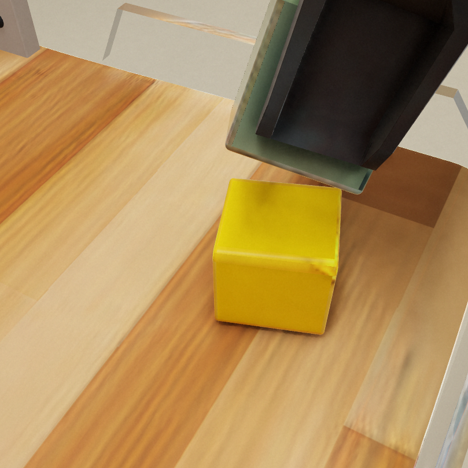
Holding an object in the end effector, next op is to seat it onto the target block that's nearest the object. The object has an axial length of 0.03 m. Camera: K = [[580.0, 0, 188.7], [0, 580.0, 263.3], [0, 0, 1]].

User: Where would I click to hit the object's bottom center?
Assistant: (288, 153)
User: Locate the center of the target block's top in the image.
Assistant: (280, 217)
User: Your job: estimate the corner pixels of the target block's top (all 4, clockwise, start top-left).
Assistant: (229, 174), (343, 185), (339, 267), (211, 252)
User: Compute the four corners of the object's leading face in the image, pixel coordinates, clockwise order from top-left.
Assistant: (228, 116), (341, 156), (361, 198), (222, 150)
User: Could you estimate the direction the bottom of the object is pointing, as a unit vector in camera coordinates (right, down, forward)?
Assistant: [-0.31, 0.83, 0.46]
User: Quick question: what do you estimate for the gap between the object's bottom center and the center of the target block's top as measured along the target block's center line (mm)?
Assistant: 19.9 mm
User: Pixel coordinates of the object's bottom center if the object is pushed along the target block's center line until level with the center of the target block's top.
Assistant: (282, 216)
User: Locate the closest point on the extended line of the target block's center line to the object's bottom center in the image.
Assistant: (286, 154)
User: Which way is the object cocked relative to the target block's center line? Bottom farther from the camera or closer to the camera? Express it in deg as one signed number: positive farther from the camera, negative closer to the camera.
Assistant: -24.3
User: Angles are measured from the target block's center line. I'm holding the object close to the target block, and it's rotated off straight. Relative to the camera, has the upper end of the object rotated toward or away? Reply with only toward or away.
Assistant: away
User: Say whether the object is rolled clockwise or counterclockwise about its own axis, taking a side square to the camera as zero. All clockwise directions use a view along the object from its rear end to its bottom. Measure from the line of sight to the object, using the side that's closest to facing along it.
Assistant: Counterclockwise
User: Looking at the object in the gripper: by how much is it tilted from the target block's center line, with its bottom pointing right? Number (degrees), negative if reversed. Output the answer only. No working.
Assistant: -16.9
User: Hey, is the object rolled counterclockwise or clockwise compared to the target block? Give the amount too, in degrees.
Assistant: Counterclockwise, 2.7°
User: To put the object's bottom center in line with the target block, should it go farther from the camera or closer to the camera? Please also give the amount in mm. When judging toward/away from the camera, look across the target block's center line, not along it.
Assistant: Closer, 0.3 mm
